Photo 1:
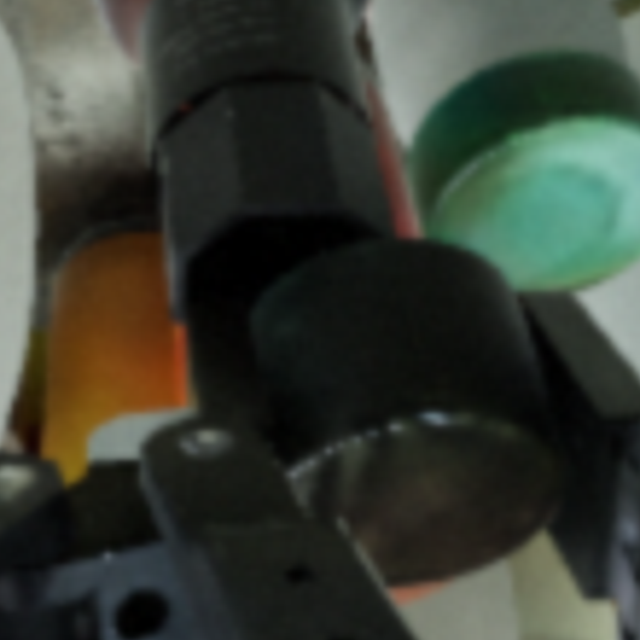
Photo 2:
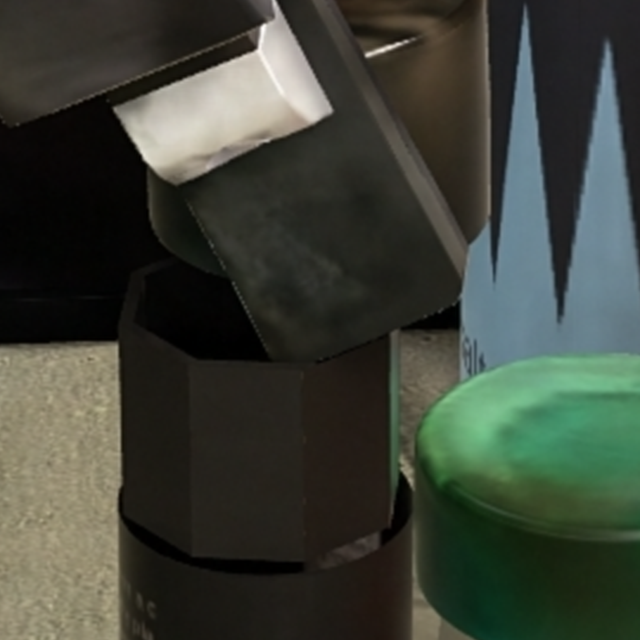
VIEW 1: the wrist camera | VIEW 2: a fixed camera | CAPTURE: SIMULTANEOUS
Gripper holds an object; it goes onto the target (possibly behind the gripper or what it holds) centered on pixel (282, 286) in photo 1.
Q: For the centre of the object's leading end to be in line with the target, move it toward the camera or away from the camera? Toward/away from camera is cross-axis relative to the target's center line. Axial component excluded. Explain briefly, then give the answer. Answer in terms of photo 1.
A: Photo 1: leading end at (377, 338), target at (282, 286)
Photo 2: leading end at (320, 211), target at (259, 303)
Let g be the gap along the axis, d the offset away from photo 1's camera, and s the offset to the right in photo 1
s ≈ 10.0 mm
In photo 1 it looks 8.1 mm out along the axis: 0.74 g + 0.68 d - 0.03 s = 8.1
In photo 2 it looks 6.2 mm across the axis (right is positive): 0.99 d - 0.12 s = 6.2
Solving: g = 4.5 mm, d = 7.5 mm
So: toward
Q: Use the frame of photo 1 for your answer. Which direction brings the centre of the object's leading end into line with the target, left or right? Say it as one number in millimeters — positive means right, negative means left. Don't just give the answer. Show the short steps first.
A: Leading end at (377, 338), target at (282, 286)
Gap along the axis ≈ 4.5 mm
Pushed straight on, it lands at (371, 310)
Its miss has a component of 82.7 px right
Scale that way ≈ 8.28 px/mm
Offset = 82.7 / 8.28 = 10.0 mm
So: -10.0
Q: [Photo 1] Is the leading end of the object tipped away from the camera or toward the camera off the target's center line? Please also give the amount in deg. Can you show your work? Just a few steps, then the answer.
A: Leading end at (377, 338)
20 mm back along its center line: (406, 470)
If it were straight, that would be at (405, 472)
The difference has a component of 1.9 px toward the camera
At about 5.06 px/mm, that's 1.9 / 5.06 = 0.4 mm
Its rear end leans asin(0.4 / 20) = 1° that way, so its leading end points away from the camera
So: 1° away
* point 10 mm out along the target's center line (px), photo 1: (292, 348)
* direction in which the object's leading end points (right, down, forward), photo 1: [-0.03, -0.75, 0.67]
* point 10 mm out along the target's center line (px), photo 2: (258, 214)
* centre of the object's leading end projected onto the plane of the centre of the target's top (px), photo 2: (320, 251)
